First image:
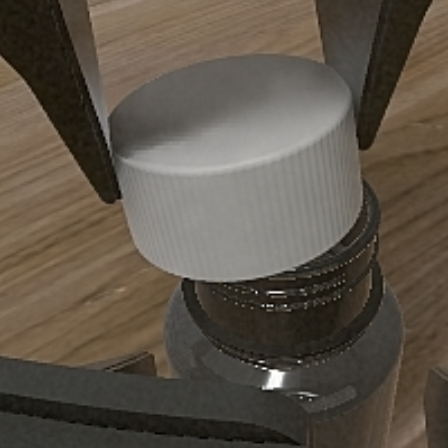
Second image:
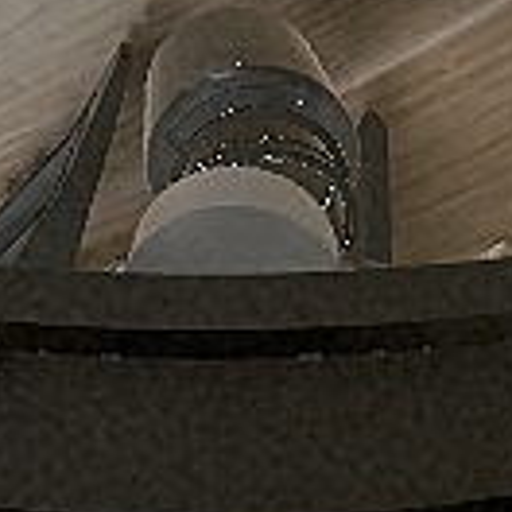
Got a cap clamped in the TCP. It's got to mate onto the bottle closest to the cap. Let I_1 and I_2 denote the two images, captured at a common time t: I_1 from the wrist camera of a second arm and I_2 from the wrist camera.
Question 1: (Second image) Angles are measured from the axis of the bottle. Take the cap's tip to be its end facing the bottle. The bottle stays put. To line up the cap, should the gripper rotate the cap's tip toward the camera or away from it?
Rotate the tip 7° toward the camera.
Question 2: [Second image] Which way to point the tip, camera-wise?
Toward the camera.
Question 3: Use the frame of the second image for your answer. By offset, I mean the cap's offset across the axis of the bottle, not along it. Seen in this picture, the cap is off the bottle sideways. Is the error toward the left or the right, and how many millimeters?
Toward the left, 7.5 mm
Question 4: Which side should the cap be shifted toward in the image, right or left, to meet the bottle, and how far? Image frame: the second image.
Right, 7.5 mm
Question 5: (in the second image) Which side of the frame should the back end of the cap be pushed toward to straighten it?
Right
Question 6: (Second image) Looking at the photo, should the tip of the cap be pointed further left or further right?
It should be pointed further left.
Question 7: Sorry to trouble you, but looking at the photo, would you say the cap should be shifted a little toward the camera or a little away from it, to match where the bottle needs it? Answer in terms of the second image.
toward
